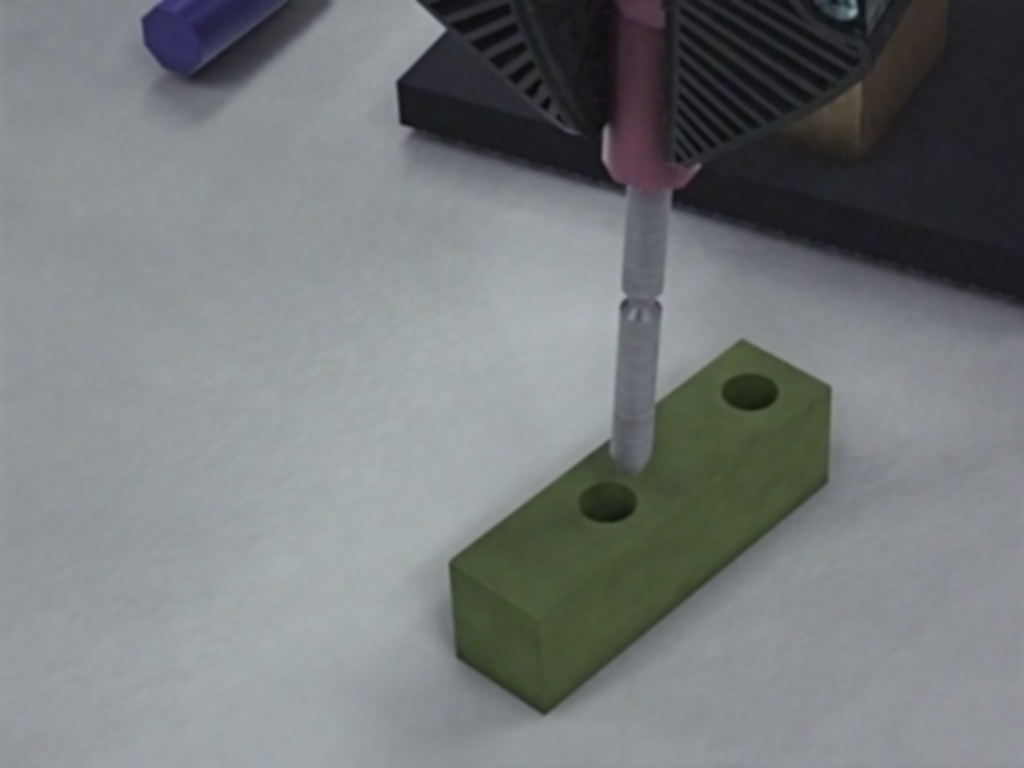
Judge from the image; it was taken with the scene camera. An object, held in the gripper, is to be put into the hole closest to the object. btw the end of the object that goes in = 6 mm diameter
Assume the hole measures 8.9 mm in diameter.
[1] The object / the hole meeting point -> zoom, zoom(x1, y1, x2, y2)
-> zoom(450, 250, 770, 570)
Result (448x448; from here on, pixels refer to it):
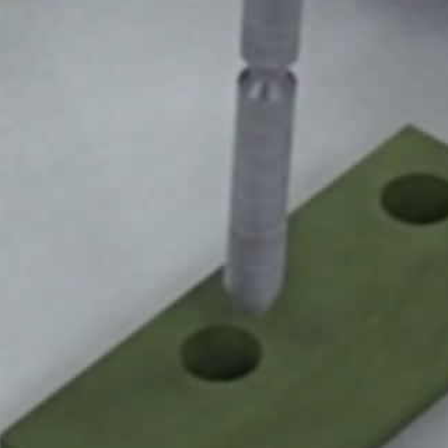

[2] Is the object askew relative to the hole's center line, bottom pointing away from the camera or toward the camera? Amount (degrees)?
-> away, 0.6 deg

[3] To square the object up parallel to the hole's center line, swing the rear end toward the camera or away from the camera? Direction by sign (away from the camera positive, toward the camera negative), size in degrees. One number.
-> 0.6

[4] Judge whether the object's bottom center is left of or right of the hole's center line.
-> right

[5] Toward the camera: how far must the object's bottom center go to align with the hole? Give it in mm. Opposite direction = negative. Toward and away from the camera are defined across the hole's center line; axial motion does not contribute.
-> -0.2

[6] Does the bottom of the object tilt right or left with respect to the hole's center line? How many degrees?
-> left, 4.0 deg

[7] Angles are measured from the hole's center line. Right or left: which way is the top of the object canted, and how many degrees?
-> Right, 4.0 degrees
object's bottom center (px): [251, 307]
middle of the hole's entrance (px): [220, 353]
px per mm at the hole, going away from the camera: 6.5
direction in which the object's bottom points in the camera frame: [-0.02, 0.75, 0.66]
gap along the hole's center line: 6.7 mm
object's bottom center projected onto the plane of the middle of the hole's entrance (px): [252, 354]
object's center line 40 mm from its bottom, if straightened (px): [243, 3]
